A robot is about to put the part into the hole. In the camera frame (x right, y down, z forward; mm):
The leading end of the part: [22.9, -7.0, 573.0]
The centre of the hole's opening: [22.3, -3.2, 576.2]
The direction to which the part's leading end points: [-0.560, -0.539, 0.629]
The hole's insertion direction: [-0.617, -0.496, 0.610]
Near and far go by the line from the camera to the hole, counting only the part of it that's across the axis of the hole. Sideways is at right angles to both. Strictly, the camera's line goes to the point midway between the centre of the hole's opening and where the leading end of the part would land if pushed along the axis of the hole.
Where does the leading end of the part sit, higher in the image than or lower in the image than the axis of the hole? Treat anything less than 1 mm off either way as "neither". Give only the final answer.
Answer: Higher
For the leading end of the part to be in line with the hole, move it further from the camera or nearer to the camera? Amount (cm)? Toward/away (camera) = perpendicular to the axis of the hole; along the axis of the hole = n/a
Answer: 0.36 cm further
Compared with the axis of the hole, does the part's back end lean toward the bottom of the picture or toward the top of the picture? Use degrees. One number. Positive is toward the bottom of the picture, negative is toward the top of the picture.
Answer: +4
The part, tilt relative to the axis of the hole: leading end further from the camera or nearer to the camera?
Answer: Further
